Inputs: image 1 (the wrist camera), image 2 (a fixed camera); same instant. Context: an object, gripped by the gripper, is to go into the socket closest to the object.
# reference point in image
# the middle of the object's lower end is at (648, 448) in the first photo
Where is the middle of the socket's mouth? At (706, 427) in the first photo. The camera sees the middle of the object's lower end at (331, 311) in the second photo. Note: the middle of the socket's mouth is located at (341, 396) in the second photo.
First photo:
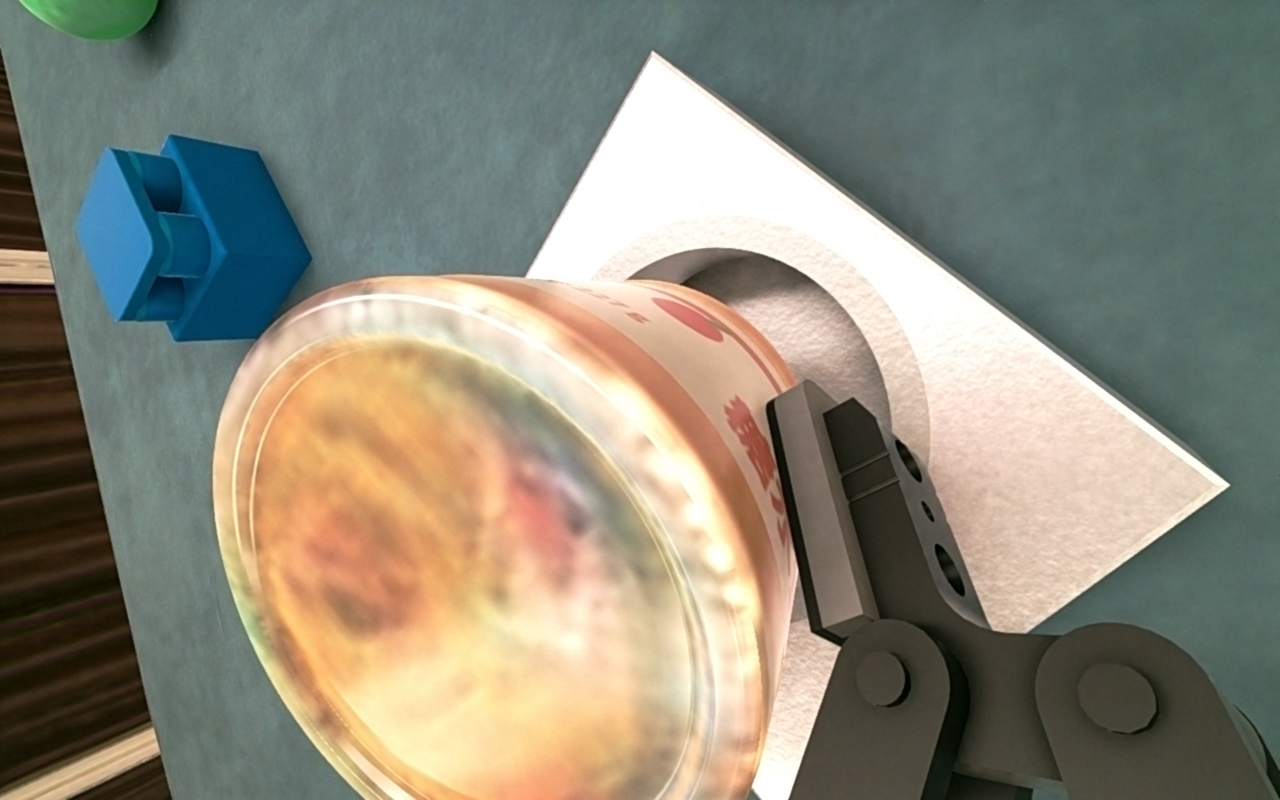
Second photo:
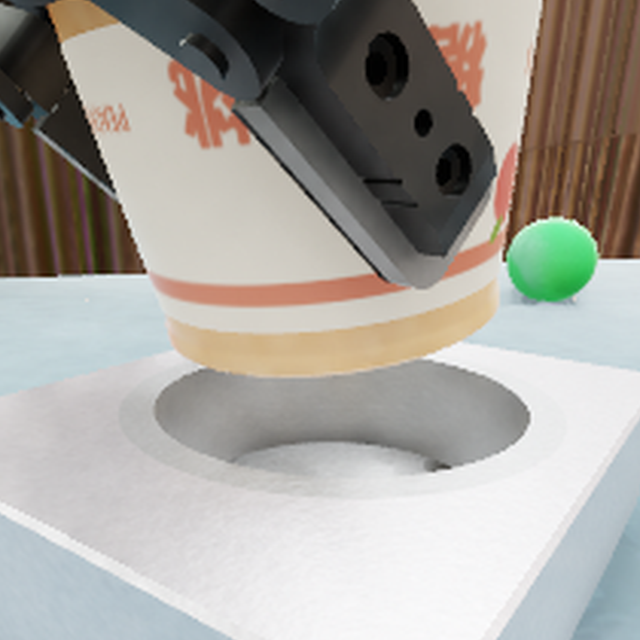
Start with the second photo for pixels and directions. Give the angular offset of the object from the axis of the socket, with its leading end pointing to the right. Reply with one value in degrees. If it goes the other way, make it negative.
7

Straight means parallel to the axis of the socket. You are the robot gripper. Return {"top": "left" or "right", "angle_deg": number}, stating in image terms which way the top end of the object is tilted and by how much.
{"top": "left", "angle_deg": 7}

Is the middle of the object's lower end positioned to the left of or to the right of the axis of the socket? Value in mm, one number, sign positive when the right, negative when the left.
-3

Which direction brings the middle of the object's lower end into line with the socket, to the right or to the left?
right

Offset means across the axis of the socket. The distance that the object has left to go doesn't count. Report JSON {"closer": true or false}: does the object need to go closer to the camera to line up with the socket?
{"closer": true}

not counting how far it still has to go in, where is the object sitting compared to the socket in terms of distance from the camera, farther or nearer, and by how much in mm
farther, 5 mm

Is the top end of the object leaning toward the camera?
Yes

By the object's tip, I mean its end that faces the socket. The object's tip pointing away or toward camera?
away

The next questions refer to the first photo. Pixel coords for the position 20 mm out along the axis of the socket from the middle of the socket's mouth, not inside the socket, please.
(666, 441)

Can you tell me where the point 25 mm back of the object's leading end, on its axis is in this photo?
(593, 491)

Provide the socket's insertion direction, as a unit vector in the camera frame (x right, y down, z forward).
[0.52, -0.12, 0.84]

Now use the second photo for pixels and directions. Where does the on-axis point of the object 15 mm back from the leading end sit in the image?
(324, 244)

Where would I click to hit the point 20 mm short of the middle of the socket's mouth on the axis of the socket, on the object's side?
(343, 311)

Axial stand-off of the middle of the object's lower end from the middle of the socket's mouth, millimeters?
19 mm

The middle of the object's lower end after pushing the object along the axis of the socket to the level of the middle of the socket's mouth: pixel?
(329, 389)

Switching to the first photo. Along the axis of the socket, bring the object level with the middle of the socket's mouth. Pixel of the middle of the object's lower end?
(687, 433)
